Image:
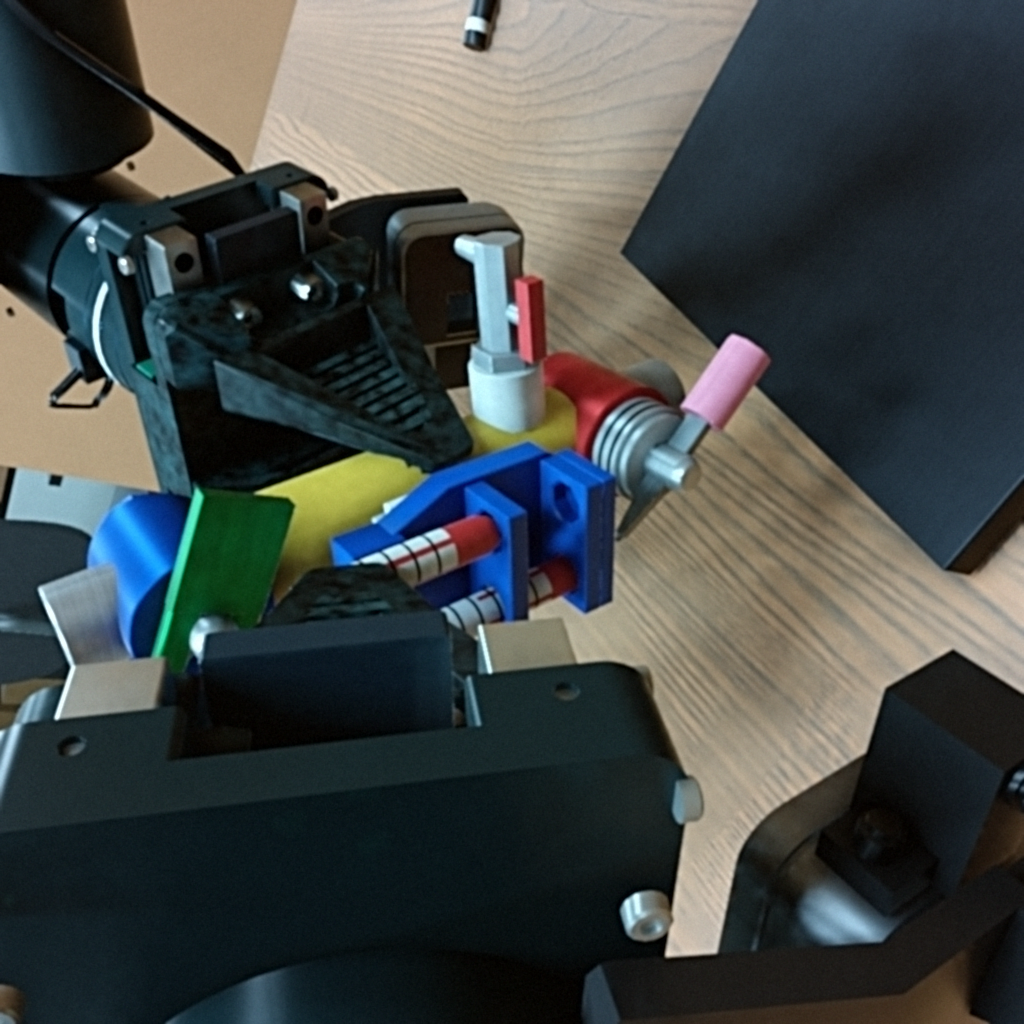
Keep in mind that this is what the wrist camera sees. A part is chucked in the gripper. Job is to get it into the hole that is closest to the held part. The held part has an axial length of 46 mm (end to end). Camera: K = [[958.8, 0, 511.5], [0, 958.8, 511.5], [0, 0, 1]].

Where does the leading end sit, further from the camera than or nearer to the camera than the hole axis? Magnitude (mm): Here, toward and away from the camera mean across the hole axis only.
3.0 mm nearer
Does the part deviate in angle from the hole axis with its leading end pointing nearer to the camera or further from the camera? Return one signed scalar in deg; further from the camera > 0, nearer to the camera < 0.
+3
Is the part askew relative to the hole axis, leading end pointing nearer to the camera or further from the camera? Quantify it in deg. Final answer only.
3 degrees further
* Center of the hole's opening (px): (488, 532)
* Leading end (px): (491, 530)
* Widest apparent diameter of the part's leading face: 36 px
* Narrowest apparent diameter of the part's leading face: 18 px
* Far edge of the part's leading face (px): (483, 534)
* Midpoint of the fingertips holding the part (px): (349, 586)
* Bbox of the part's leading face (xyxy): [481, 513, 502, 547]
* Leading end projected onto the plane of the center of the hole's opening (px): (494, 529)
